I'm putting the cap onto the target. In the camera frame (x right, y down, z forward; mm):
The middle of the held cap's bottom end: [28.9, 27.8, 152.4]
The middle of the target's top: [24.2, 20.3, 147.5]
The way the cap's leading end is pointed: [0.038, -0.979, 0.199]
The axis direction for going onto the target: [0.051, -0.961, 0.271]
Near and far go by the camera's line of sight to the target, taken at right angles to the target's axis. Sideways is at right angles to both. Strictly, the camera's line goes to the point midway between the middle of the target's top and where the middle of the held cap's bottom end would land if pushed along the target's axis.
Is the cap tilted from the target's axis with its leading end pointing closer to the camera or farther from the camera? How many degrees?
Closer, 4.3°

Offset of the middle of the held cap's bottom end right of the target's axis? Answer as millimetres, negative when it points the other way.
3.8

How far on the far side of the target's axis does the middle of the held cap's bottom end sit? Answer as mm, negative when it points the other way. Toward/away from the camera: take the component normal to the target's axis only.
7.5
